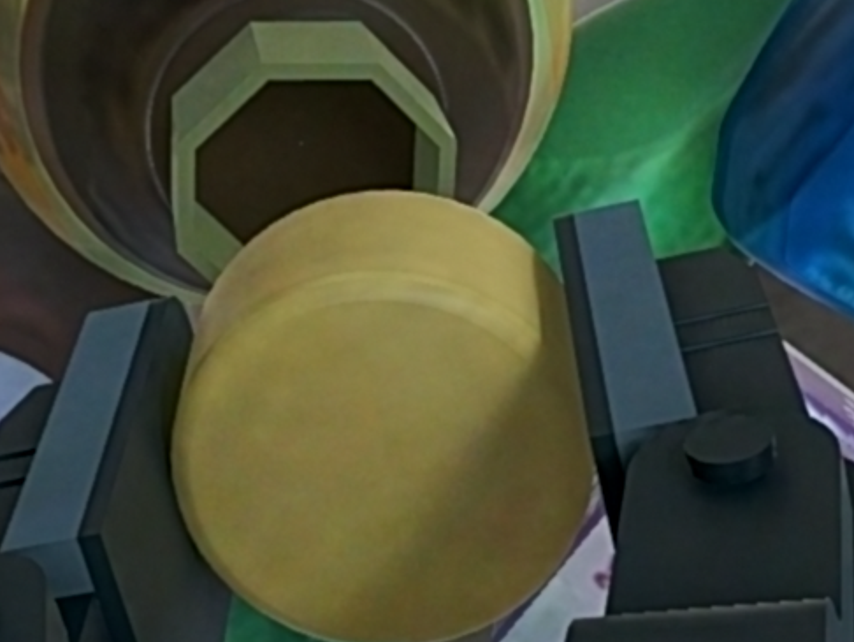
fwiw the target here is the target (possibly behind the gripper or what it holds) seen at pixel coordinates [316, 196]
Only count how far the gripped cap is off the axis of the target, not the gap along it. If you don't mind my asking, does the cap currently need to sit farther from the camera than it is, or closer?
closer

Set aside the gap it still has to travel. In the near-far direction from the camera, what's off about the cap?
It's too far from the camera.

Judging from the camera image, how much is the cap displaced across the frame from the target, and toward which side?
2 mm toward the right

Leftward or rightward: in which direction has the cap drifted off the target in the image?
Rightward

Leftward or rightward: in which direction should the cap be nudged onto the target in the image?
Leftward

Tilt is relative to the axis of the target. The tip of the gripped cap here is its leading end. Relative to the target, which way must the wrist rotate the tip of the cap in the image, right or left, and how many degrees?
Left, 10 degrees
